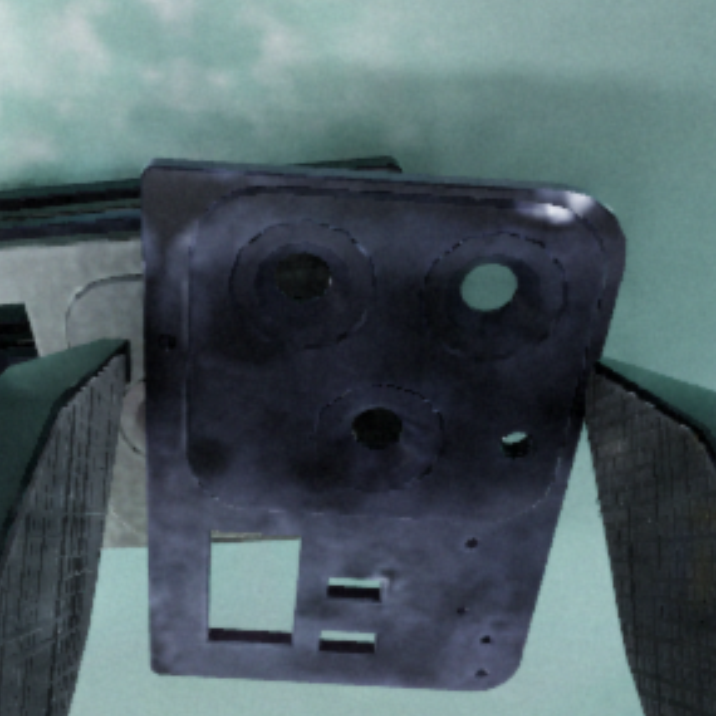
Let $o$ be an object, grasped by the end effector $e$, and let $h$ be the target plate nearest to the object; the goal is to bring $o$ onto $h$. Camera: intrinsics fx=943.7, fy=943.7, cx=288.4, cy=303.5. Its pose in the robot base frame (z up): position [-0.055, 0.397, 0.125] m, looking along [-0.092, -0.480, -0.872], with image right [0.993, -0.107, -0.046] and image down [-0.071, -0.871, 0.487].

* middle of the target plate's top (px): [241, 420]
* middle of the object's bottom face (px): [356, 461]
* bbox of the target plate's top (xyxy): [69, 262, 405, 550]
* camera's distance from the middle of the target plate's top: 12.8 cm
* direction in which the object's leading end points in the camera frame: [0.02, -0.49, 0.87]
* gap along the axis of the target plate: 12.0 mm
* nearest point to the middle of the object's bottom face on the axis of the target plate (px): [232, 478]
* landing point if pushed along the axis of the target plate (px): [355, 404]
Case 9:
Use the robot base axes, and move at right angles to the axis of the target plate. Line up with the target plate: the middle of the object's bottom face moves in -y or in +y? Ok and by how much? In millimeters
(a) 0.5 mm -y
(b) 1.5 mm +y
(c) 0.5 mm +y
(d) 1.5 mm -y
d
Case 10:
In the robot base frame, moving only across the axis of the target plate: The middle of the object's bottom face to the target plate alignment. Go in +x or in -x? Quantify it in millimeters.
-x, 15.5 mm
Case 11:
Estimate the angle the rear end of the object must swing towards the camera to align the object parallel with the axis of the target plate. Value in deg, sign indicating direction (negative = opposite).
+0.2
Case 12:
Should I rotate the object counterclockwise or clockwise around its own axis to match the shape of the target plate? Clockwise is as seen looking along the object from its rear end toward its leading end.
counterclockwise
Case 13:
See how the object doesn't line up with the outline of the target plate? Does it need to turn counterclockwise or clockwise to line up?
counterclockwise
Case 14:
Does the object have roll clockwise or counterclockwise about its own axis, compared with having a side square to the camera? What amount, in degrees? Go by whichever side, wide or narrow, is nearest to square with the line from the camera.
clockwise, 8.6°
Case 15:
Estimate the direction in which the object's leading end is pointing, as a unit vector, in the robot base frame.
[-0.03, 0.01, -1.00]
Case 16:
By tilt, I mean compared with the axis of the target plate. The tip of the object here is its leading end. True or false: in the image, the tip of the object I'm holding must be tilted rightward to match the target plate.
True
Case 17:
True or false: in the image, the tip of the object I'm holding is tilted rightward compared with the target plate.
False
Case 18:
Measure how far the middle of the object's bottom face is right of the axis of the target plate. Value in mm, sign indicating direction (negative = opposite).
+15.0
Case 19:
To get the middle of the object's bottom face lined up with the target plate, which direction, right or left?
left
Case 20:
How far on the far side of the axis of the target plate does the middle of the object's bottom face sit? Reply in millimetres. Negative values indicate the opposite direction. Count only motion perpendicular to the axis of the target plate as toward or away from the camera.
-3.9
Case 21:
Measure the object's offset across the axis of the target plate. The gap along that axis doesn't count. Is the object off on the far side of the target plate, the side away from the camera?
No
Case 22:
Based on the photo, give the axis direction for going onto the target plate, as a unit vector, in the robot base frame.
[0.00, 0.00, -1.00]
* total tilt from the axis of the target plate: 1.7°
